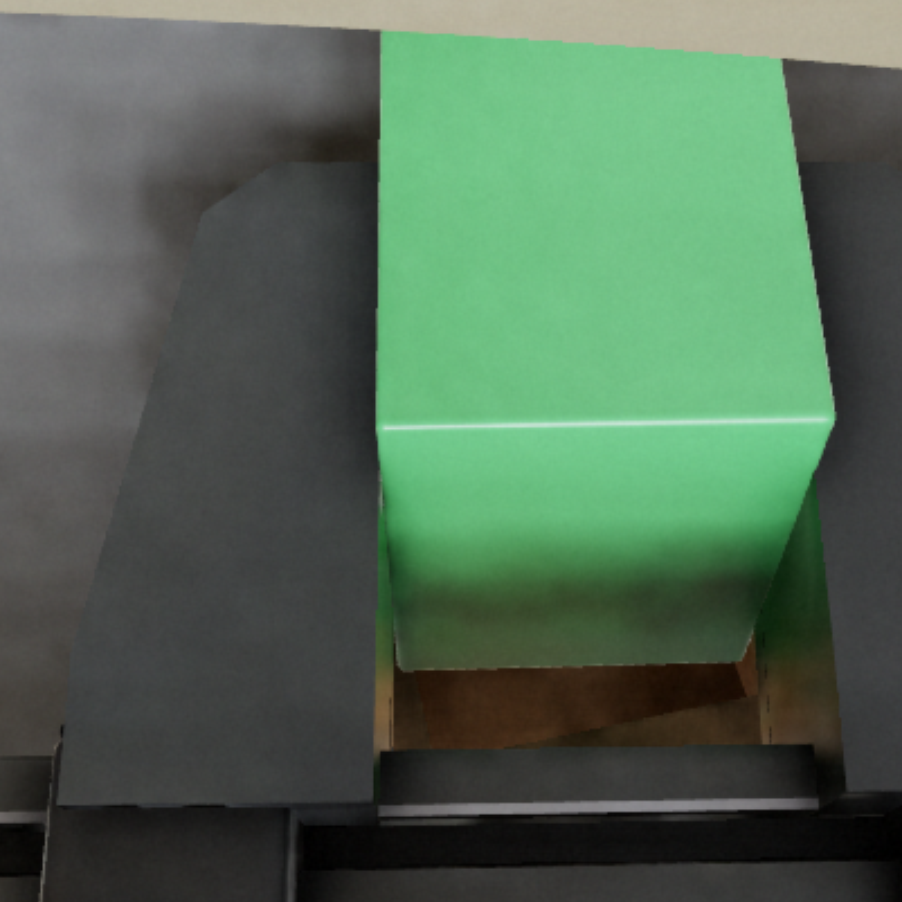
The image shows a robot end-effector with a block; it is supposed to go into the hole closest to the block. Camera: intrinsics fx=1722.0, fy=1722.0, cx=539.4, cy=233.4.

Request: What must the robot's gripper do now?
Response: Swing the block's back end 8° farther from the camera, pivoting on its leading end. Twist it 11° counterclockwise, as seen from its back end. Shift the block 2.4 mm farther from the camera. Then slide it straight in.
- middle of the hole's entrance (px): (553, 503)
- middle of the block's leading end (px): (559, 438)
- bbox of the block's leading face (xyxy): [397, 238, 743, 673]
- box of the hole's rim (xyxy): [344, 295, 795, 762]
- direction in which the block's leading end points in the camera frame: [-0.04, 0.56, 0.83]
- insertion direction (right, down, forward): [-0.05, 0.67, 0.74]
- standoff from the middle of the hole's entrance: 13.1 mm
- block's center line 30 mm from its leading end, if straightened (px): (585, 177)
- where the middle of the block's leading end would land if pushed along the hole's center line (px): (550, 527)
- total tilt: 8°
